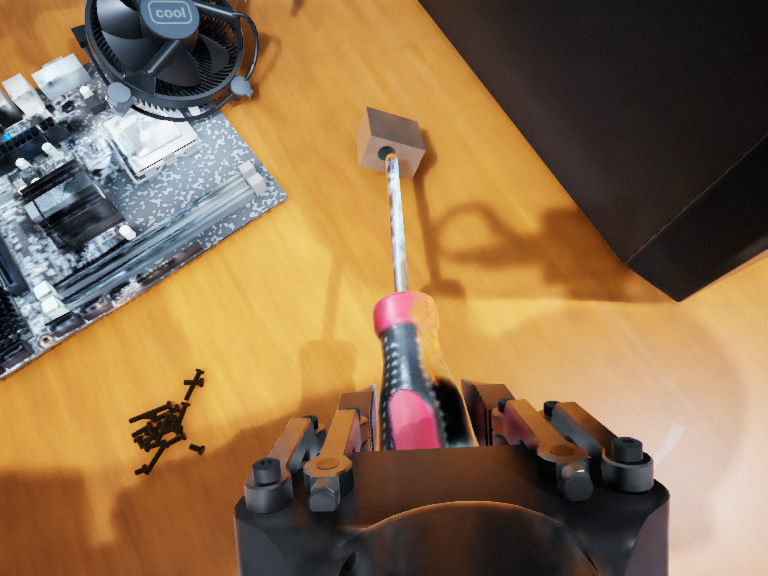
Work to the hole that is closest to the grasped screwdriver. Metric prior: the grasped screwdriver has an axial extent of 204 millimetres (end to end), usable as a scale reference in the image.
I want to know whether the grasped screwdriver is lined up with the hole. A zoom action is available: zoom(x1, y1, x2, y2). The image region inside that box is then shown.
zoom(340, 100, 440, 200)
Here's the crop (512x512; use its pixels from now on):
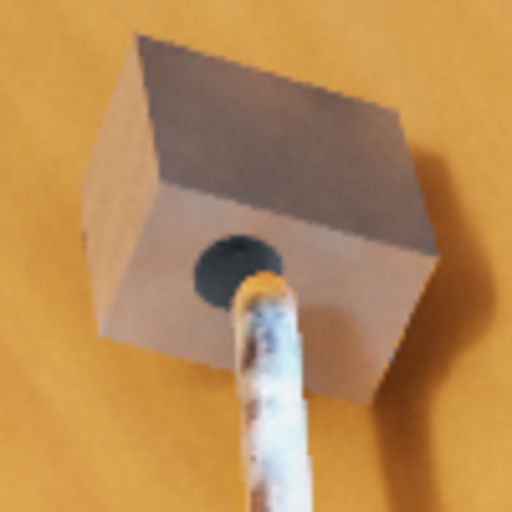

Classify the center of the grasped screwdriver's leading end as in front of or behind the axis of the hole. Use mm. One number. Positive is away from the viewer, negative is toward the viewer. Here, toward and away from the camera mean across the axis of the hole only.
-9

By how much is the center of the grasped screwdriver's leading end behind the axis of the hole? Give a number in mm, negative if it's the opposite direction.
-9

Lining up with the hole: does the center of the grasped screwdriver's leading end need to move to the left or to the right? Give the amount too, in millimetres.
2 mm left

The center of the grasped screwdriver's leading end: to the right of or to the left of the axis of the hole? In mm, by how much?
2 mm right

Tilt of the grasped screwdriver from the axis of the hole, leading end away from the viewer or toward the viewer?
toward

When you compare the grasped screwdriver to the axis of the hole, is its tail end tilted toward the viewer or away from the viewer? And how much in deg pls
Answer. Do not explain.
13° away

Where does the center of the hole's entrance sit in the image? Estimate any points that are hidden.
(238, 274)

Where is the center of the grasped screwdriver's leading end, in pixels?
(262, 289)

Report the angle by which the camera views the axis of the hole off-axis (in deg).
33

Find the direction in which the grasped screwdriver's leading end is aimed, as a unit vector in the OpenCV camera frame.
[-0.10, -0.85, 0.52]

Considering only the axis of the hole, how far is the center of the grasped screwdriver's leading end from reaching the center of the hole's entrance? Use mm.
19 mm

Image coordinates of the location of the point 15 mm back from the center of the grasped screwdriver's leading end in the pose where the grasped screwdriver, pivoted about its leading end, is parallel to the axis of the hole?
(278, 367)

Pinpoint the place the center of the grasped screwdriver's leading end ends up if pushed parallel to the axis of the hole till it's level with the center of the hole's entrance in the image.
(243, 199)

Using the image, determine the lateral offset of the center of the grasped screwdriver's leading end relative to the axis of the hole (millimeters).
10
